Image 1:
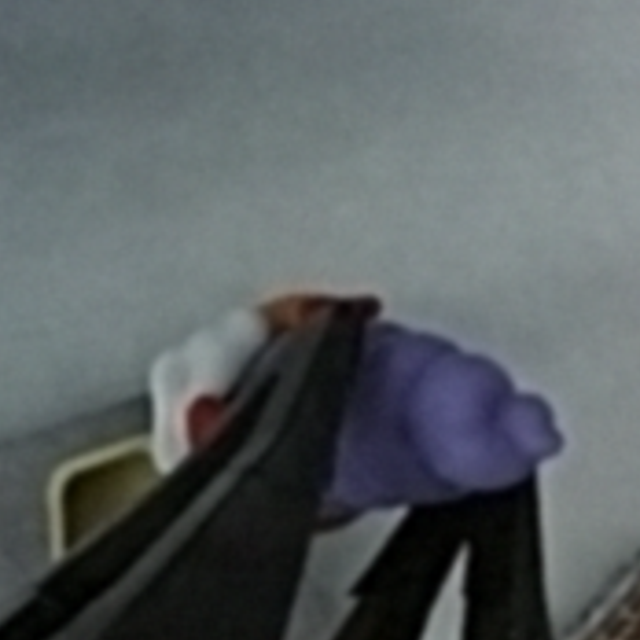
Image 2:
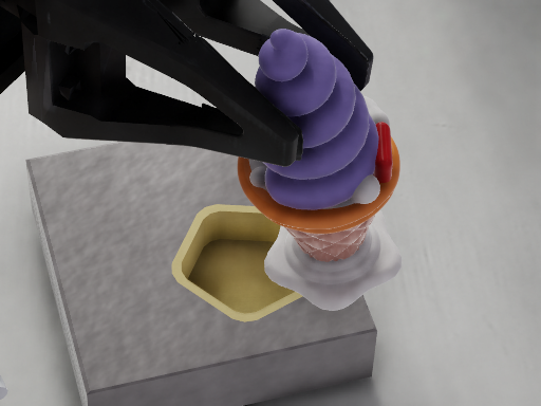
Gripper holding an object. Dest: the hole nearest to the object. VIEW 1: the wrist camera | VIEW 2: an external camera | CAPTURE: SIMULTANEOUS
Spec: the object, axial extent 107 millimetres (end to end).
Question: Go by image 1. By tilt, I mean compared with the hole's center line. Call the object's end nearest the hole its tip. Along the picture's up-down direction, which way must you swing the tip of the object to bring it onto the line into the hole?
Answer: Downward
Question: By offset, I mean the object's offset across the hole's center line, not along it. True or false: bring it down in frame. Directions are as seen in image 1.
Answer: True
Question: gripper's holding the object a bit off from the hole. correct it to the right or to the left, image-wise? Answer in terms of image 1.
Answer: to the left
